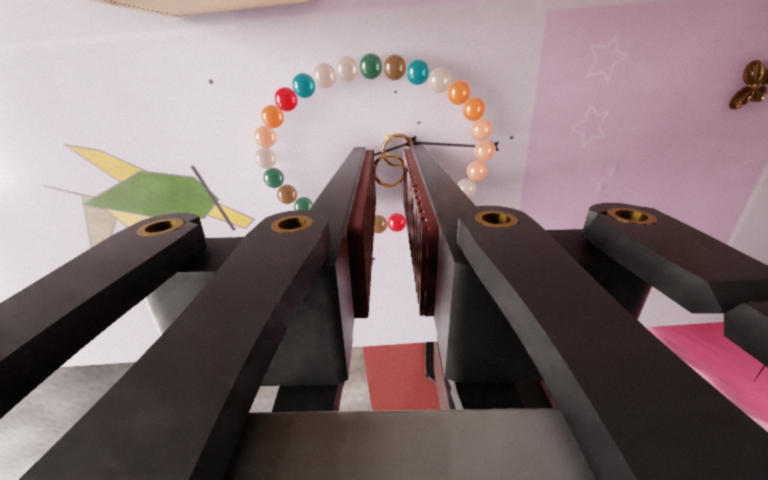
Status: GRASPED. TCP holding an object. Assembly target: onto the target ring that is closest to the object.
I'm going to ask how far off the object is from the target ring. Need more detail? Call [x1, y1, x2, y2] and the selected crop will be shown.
[310, 100, 430, 220]
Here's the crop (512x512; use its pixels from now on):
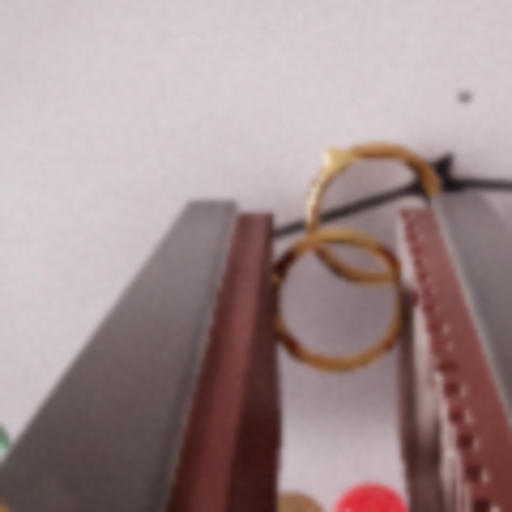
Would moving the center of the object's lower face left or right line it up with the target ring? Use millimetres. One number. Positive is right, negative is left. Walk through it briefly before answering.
Leading end at (341, 296), target ring at (373, 214)
Gap along the axis ≈ 3.5 mm
Pushed straight on, it lands at (340, 285)
Its miss has a component of 32.1 px left
Scale that way ≈ 11.21 px/mm
Offset = 32.1 / 11.21 = 2.9 mm
Answer: 2.9
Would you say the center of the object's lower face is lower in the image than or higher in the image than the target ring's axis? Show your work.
Leading end at (341, 296), target ring at (373, 214)
Gap along the axis ≈ 3.5 mm
Pushed straight on, it lands at (340, 285)
Its miss has a component of 70.8 px down in the image
Scale that way ≈ 11.19 px/mm
Offset = 70.8 / 11.19 = 6.3 mm
Answer: Lower
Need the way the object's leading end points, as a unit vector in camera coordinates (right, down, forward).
[0.00, -0.46, 0.89]
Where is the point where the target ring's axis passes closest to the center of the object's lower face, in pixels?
(375, 224)
